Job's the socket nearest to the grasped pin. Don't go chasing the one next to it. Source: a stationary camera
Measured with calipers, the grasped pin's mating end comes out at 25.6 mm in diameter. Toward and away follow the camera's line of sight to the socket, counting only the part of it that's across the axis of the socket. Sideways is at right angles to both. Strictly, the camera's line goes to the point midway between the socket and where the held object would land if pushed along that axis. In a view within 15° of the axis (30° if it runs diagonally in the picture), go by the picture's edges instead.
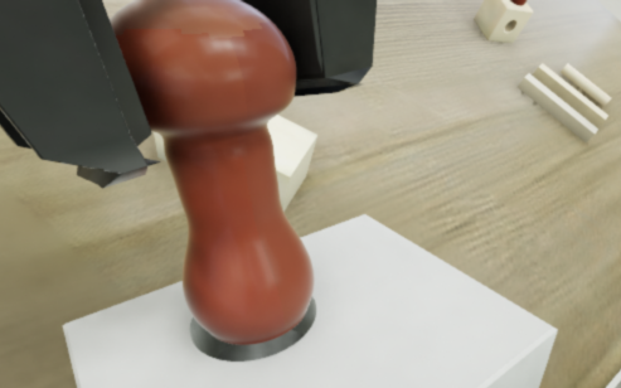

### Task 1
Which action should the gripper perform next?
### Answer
Shift the grasped pin 0.9 mm to the left. Then push it straight in.

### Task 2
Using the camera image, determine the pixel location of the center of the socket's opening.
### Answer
(255, 314)

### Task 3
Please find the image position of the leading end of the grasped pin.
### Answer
(258, 309)

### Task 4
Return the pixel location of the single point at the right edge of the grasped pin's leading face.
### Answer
(309, 297)

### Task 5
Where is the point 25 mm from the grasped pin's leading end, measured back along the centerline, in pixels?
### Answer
(234, 205)

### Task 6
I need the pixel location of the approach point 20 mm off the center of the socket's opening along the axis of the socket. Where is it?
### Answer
(238, 235)

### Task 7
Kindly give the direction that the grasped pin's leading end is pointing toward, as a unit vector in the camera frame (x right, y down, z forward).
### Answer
[0.02, 0.84, 0.54]

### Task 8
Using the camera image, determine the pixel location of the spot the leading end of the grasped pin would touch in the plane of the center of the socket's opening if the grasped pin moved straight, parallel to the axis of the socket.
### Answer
(259, 314)

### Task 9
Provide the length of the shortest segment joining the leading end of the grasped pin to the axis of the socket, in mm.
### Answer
0.9
